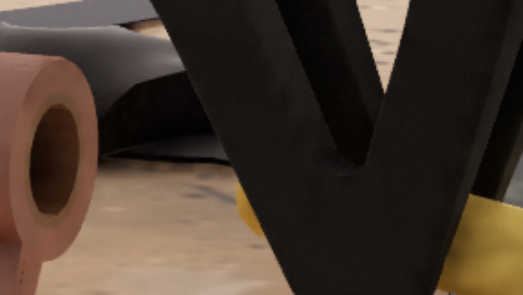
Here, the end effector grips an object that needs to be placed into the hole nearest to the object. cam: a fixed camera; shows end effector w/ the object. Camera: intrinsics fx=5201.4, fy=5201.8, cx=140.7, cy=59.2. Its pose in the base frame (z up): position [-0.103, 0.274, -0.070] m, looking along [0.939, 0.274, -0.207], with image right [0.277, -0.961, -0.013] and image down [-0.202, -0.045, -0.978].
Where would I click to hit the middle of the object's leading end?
(245, 185)
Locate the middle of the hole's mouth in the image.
(54, 160)
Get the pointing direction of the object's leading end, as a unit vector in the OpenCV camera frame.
[-0.90, -0.24, 0.38]
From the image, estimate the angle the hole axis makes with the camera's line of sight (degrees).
64.5°
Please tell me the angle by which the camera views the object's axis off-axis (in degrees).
69.4°
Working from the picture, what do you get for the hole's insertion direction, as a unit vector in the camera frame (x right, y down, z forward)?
[-0.91, -0.08, 0.42]
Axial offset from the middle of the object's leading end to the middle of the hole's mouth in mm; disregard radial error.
21.2 mm
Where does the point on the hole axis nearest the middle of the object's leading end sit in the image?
(236, 177)
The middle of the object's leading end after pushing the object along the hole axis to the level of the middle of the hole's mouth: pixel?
(64, 168)
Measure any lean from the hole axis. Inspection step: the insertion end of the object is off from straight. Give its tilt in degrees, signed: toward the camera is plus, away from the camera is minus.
2.5°
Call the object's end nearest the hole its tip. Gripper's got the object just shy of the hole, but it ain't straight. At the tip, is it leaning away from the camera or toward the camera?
Toward
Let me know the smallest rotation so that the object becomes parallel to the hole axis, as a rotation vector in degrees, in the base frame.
[-9, 1, 0]
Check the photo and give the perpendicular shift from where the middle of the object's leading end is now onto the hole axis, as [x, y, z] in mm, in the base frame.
[-2.4, 0.4, 1.4]
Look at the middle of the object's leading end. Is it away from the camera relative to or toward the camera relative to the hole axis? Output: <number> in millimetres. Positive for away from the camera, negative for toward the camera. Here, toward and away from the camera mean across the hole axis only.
2.7
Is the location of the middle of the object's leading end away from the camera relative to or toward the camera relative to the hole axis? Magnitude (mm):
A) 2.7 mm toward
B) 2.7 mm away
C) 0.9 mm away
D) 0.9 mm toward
B
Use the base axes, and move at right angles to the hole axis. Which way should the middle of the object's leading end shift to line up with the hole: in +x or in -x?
-x
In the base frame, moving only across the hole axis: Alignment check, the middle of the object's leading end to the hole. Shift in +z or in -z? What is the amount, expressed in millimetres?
+z, 1.4 mm
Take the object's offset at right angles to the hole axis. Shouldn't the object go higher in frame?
Yes
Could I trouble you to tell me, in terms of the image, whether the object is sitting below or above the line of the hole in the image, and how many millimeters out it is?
Below, 0.7 mm
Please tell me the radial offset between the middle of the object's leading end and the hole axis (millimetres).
2.8 mm
